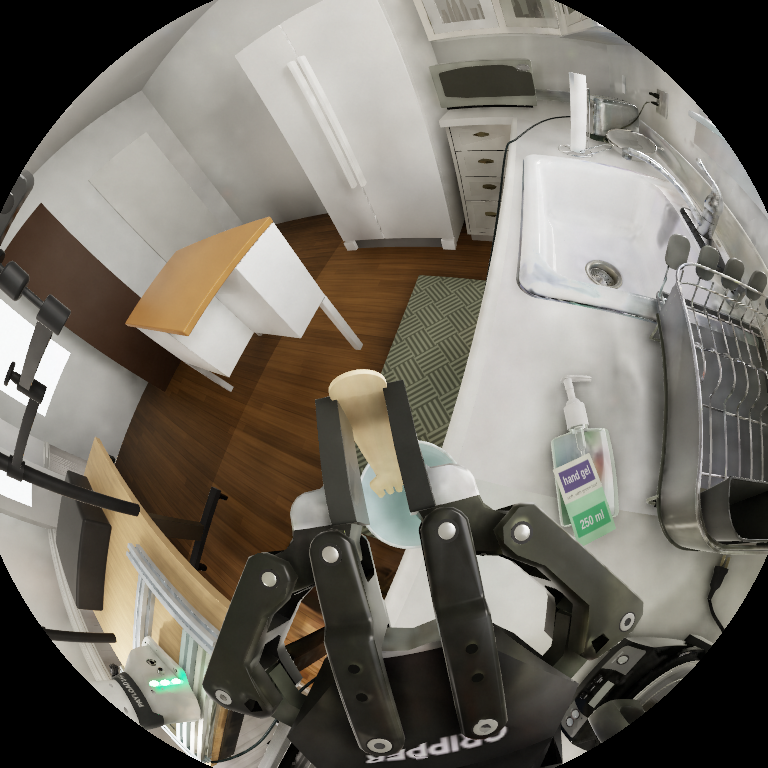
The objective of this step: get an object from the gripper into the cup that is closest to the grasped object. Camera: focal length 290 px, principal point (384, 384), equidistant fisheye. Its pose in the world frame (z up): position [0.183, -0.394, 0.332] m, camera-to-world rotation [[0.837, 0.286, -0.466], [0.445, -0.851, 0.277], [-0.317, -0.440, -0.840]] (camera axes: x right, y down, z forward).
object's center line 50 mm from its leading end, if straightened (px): (372, 484)
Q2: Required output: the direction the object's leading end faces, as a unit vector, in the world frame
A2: [-0.15, -0.18, -0.97]
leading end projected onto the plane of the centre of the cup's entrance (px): (397, 493)
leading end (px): (395, 492)
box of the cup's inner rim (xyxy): [359, 442, 462, 546]
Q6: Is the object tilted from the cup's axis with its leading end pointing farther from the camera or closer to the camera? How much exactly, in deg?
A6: farther, 10°
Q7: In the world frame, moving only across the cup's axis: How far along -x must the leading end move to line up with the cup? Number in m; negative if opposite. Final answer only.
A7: -0.0084
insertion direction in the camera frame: [0.32, 0.44, 0.84]
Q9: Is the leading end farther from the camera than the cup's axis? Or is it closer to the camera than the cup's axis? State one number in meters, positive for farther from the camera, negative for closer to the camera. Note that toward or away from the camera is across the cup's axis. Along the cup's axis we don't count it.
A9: 0.0087
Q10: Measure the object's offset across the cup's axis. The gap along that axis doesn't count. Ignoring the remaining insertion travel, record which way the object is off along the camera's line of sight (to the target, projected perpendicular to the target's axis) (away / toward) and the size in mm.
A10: Away, 8.7 mm
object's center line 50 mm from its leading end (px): (390, 477)
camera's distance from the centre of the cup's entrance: 23.0 cm
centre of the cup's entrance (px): (408, 493)
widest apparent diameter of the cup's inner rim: 105 px
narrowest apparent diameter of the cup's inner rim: 101 px
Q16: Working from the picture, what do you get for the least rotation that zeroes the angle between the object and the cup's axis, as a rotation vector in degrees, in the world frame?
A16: [10, -9, 0]
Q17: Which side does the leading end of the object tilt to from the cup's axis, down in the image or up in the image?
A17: down
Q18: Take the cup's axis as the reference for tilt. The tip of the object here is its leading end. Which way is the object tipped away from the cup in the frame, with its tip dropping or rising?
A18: dropping
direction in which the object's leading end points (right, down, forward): [0.11, 0.54, 0.84]
